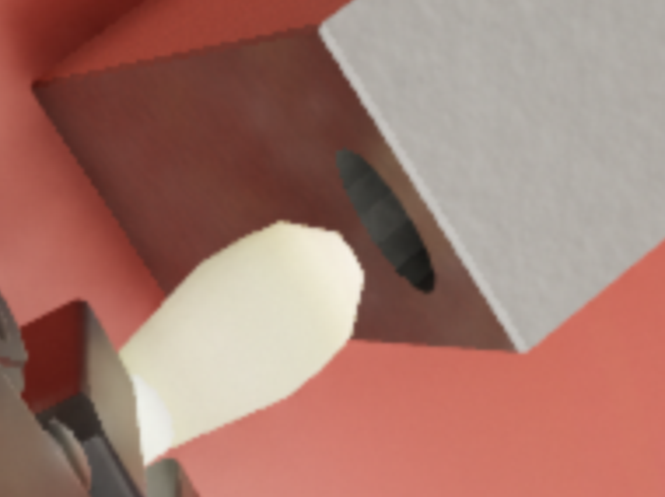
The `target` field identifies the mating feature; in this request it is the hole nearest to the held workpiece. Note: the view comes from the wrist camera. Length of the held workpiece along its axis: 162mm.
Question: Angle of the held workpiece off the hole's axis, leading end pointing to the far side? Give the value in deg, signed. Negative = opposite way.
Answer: -3
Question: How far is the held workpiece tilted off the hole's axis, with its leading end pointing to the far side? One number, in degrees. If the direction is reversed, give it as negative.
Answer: -3
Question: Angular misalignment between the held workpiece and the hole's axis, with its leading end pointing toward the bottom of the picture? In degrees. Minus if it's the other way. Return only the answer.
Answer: 3
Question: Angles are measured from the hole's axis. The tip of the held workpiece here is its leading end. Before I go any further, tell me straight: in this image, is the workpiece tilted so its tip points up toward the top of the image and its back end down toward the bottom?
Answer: No
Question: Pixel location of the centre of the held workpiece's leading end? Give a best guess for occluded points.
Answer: (347, 256)
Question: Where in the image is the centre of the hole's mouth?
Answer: (386, 221)
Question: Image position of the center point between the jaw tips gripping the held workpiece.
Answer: (34, 457)
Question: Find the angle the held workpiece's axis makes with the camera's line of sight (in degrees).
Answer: 72
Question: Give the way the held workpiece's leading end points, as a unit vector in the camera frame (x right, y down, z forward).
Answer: [0.81, -0.56, 0.20]
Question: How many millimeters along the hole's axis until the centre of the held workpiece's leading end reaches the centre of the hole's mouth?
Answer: 3.8 mm
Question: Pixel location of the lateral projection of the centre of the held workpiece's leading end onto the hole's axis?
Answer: (345, 253)
